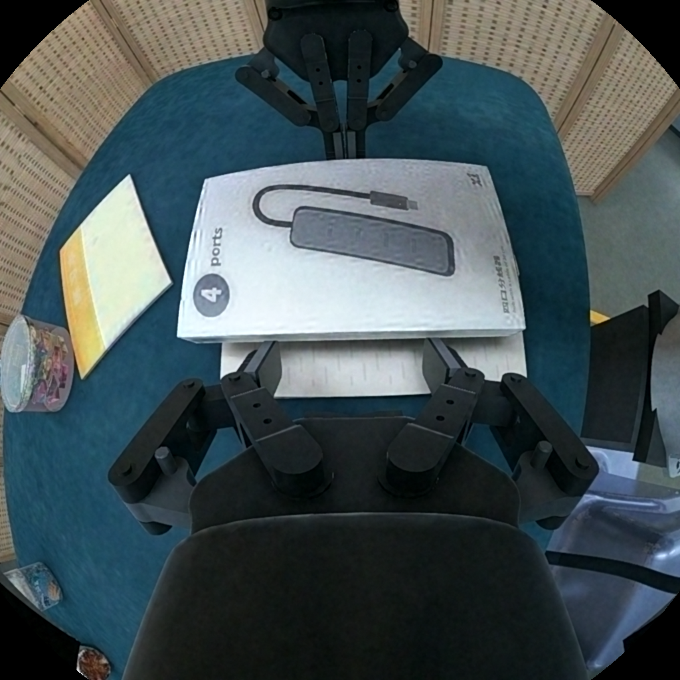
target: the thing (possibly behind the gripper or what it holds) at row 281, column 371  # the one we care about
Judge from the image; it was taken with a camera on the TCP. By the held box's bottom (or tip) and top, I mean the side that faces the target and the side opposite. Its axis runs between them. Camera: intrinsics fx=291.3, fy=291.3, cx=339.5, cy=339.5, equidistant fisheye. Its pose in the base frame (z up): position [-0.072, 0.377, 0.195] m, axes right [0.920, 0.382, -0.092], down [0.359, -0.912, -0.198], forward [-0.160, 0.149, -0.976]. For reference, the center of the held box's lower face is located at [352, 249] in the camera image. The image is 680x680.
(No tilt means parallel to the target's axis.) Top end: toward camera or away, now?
toward
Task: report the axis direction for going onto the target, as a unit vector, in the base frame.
[0.00, 0.00, -1.00]
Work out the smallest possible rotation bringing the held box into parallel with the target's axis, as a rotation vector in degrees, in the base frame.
[-1, -2, 0]
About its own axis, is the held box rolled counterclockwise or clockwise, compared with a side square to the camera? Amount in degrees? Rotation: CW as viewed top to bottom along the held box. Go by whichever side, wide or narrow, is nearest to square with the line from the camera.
Clockwise, 1°
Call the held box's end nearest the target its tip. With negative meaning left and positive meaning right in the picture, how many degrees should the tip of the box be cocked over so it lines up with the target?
2°
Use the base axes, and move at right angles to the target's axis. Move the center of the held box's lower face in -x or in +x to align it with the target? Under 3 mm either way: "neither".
+x
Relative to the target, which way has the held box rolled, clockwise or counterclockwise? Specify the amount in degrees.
0°
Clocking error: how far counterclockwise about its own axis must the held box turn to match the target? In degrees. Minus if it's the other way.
0
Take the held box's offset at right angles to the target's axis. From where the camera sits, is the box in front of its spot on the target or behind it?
behind
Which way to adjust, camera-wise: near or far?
Near.
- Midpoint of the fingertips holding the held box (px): [351, 353]
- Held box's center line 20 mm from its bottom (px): [351, 232]
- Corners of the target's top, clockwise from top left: [237, 209], [492, 198], [529, 385], [218, 396]
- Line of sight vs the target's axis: 23°
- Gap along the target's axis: 24.9 mm
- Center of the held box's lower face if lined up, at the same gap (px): [372, 265]
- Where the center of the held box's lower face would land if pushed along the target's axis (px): [354, 266]
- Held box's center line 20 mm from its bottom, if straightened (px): [349, 231]
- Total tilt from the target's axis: 3°
